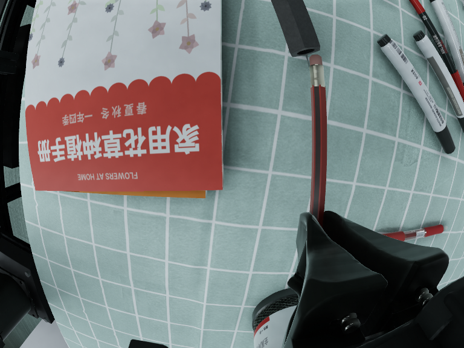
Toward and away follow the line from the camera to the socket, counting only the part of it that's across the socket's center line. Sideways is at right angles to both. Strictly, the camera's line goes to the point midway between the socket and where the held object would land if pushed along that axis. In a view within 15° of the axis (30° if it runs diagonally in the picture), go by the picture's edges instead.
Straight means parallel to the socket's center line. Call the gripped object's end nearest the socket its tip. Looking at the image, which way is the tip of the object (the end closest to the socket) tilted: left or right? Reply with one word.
right
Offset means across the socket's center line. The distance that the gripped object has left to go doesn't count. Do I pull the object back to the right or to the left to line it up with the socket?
left
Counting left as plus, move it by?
4 mm
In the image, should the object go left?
Yes
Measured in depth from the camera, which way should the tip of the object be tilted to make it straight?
Toward the camera
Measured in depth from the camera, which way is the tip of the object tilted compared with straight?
Away from the camera
